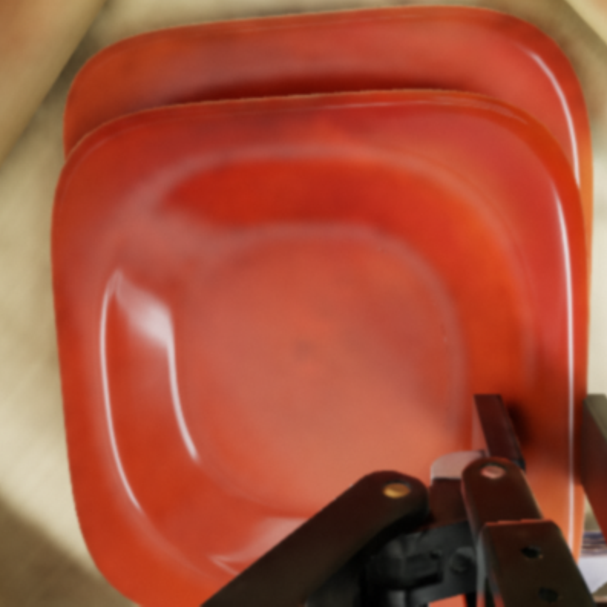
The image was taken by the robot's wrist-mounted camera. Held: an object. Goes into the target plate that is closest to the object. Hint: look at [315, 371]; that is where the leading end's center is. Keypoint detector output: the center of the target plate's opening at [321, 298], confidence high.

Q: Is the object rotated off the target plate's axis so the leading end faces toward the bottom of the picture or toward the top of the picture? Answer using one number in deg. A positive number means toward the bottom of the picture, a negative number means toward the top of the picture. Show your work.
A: Leading end at [315, 371]
10 mm back along its center line: [303, 379]
If it were straight, that would be at [305, 386]
The difference has a component of 6.5 px toward the top of the picture
At about 3.27 px/mm, that's 6.5 / 3.27 = 2.0 mm
Its tail end leans asin(2.0 / 10) = 12° that way, so its leading end points toward the bottom of the picture
Answer: 12
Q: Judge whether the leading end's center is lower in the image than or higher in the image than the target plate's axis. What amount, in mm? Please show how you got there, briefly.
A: Leading end at [315, 371], target plate at [321, 298]
Gap along the axis ≈ 14.2 mm
Pushed straight in, it lands at [329, 352]
Its miss has a component of 53.5 px toward the bottom of the picture
Scale that way ≈ 3.03 px/mm
Offset = 53.5 / 3.03 = 17.7 mm
Answer: lower, 17.7 mm
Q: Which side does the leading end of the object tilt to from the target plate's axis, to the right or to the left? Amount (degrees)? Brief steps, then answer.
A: Leading end at [315, 371]
10 mm back along its center line: [303, 379]
If it were straight, that would be at [305, 386]
The difference has a component of 1.7 px to the left
At about 3.49 px/mm, that's 1.7 / 3.49 = 0.5 mm
Its tail end leans asin(0.5 / 10) = 3° that way, so its leading end points to the right
Answer: right, 3°
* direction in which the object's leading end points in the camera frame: [0.21, -0.13, 0.97]
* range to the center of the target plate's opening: 19.8 cm
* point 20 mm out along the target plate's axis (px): [300, 321]
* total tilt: 12°
